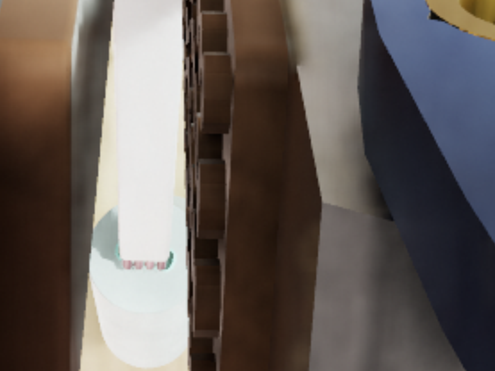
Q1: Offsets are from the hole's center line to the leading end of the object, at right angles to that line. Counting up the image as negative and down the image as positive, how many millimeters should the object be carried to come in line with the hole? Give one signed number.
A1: -2.1 mm

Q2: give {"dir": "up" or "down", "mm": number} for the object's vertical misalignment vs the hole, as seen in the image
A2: {"dir": "down", "mm": 2.1}

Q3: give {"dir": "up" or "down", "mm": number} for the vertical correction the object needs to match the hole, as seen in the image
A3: {"dir": "up", "mm": 2.1}

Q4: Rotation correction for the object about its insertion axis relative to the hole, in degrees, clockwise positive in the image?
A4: +12.9

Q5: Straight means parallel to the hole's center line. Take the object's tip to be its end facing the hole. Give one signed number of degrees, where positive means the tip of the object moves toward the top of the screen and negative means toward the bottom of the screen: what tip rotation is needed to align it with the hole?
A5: 6.7
